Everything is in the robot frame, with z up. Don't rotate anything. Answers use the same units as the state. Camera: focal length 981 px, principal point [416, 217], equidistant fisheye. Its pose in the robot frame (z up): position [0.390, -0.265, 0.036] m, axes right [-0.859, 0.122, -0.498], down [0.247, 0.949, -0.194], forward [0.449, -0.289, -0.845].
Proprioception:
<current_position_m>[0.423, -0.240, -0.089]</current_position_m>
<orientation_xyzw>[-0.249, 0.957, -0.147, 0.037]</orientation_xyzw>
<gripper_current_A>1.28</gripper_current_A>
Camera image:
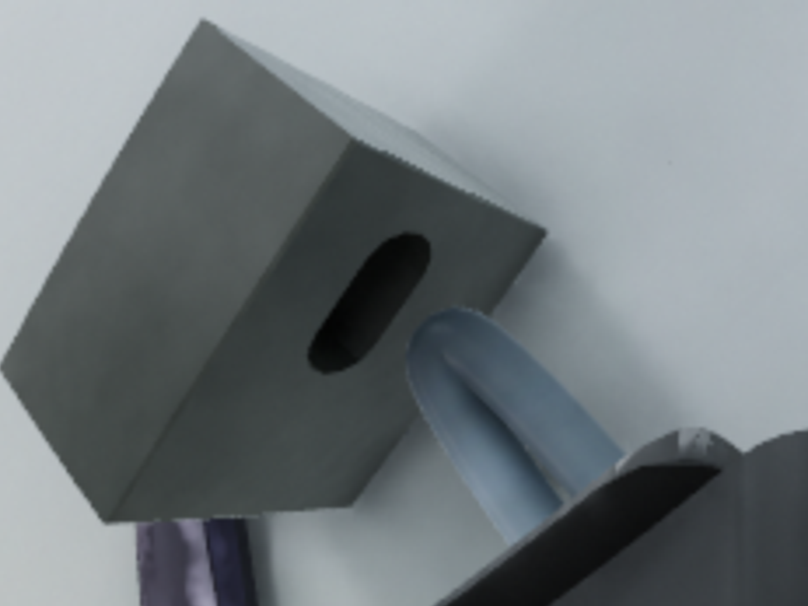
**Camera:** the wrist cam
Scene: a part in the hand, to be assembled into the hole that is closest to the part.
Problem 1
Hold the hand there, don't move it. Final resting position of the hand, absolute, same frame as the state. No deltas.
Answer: [0.423, -0.240, -0.089]
